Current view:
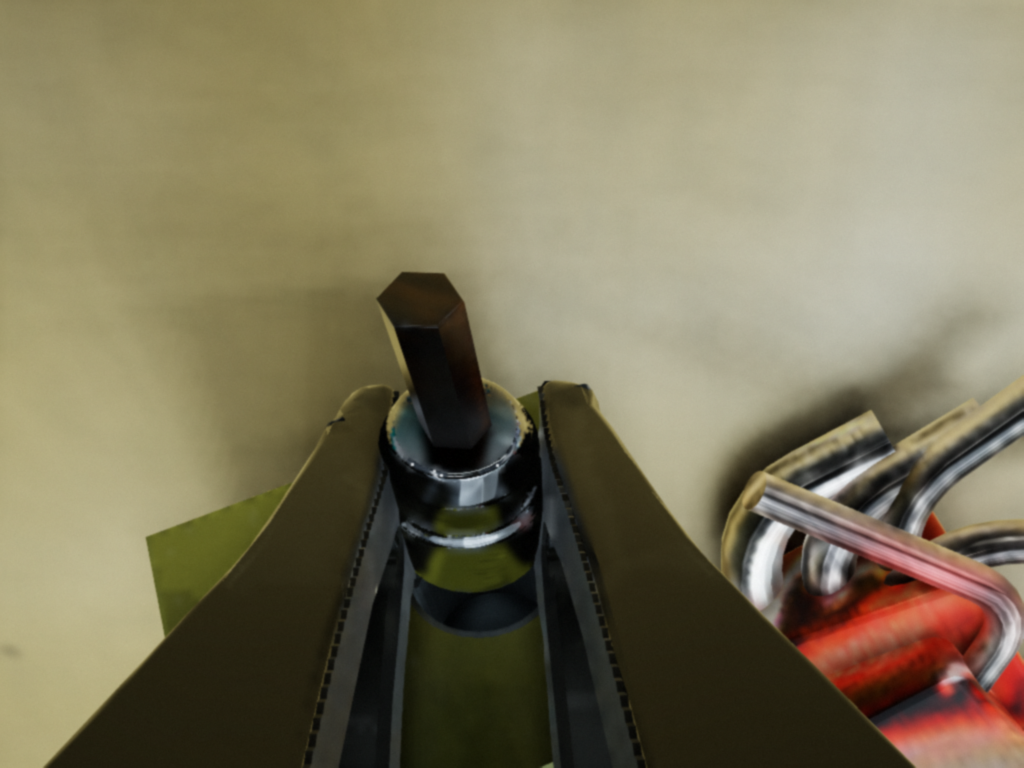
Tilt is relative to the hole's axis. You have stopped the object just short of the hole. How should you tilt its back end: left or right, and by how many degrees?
Left, 2°
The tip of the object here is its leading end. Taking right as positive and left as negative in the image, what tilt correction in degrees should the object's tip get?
2°
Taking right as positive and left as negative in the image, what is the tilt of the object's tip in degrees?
-2°
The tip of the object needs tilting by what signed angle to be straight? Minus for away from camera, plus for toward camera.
+4°
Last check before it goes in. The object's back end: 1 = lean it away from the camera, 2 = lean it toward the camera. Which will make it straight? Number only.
1
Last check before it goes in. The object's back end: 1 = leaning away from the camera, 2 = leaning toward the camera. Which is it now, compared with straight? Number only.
2
